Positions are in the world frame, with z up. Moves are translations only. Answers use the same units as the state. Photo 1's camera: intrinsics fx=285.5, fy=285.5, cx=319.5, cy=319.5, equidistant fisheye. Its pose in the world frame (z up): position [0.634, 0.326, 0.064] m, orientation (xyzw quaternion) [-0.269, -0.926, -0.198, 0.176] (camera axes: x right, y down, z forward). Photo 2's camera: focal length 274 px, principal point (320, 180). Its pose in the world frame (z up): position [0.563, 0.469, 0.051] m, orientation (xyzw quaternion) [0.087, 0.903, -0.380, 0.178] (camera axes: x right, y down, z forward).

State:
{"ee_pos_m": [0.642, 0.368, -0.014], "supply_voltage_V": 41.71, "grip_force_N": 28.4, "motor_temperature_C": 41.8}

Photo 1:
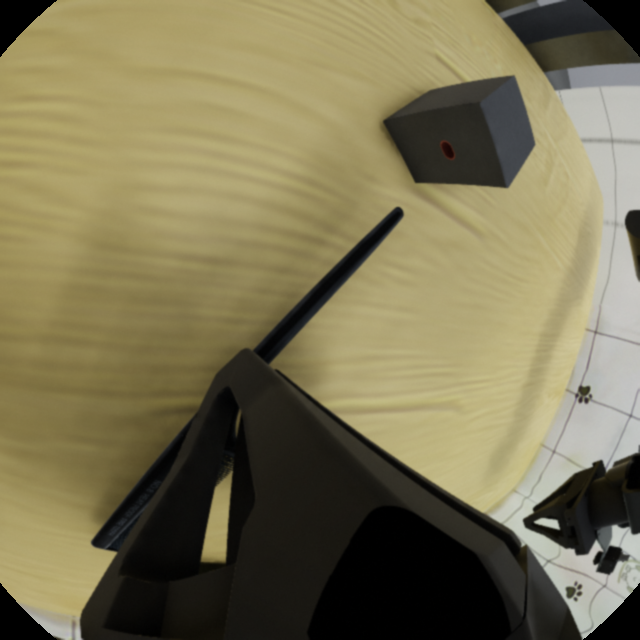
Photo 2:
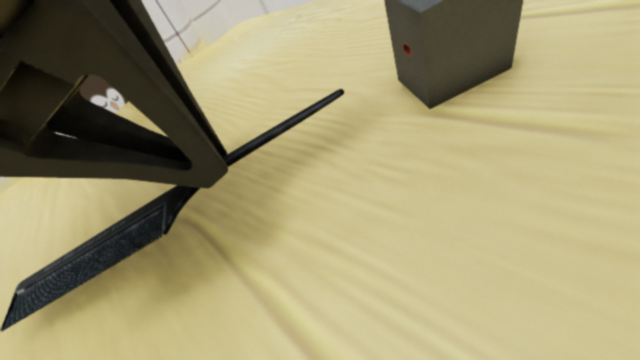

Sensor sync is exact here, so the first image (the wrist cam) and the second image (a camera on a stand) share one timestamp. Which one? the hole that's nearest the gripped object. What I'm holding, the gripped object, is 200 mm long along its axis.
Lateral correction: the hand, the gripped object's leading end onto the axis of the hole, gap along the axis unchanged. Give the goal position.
[0.643, 0.364, -0.013]
